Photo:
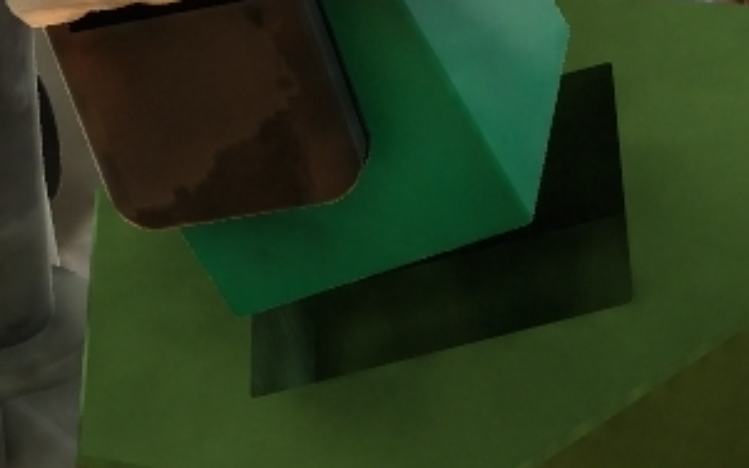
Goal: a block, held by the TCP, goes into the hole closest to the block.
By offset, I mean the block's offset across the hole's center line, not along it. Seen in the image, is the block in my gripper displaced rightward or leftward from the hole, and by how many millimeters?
Leftward, 0.7 mm
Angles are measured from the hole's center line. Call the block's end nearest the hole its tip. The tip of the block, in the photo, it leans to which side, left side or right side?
right
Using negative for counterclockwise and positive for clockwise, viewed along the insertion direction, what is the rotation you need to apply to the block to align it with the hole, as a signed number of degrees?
-7.9°
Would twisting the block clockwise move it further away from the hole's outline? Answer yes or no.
Yes
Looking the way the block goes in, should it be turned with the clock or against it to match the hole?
Against it
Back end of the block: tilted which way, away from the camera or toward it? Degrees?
Away from the camera, 7.3°
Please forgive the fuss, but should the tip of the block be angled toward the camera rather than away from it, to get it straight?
No
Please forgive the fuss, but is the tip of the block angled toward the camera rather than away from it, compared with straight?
Yes
